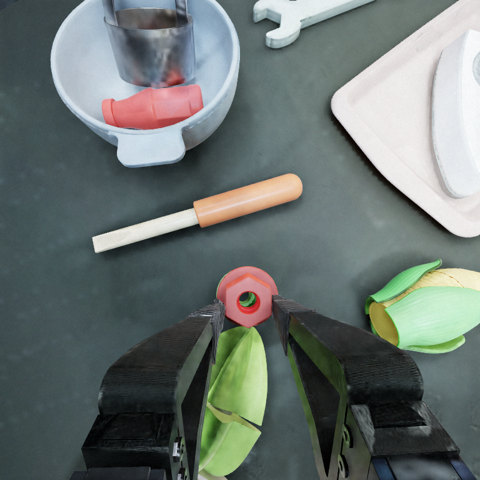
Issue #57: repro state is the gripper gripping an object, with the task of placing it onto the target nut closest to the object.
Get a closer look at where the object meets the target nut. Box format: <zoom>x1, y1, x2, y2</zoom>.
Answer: <zoom>200, 230, 310, 340</zoom>
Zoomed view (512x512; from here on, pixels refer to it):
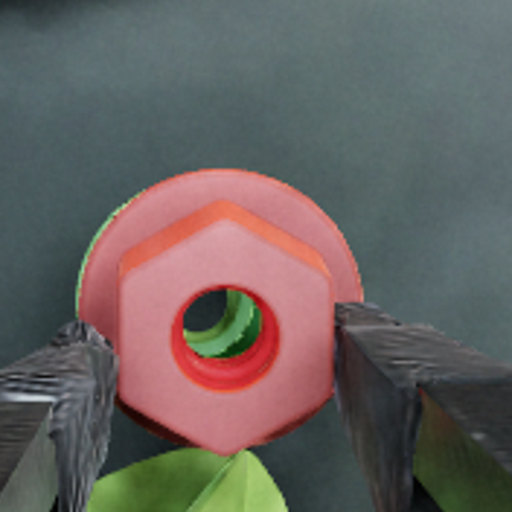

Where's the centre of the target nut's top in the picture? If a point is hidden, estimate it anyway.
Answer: (196, 298)

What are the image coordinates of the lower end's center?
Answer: (220, 307)

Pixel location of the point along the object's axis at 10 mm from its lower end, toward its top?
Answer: (224, 331)

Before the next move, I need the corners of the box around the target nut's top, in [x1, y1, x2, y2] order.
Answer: [75, 177, 317, 424]

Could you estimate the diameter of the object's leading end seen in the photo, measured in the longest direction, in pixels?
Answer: 283

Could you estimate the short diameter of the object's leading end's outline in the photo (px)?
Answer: 276

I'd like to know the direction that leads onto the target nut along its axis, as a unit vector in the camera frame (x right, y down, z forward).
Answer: [0.01, 0.21, 0.98]

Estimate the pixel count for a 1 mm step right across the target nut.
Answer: 7.0

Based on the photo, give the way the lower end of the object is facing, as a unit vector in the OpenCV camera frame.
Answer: [-0.02, -0.06, 1.00]

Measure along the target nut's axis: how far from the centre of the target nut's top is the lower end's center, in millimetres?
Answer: Can't tell exactly when looking along the axis: about 22 to 42 mm. A side view would help.

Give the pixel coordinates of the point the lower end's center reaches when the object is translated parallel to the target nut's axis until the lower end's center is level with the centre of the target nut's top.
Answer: (217, 309)

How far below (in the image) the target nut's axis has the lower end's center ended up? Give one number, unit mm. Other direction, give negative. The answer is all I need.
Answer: 1.5

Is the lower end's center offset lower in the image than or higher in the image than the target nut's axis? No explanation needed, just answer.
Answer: Lower

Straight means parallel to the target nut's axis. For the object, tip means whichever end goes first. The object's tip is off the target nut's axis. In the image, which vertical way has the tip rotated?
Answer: Up
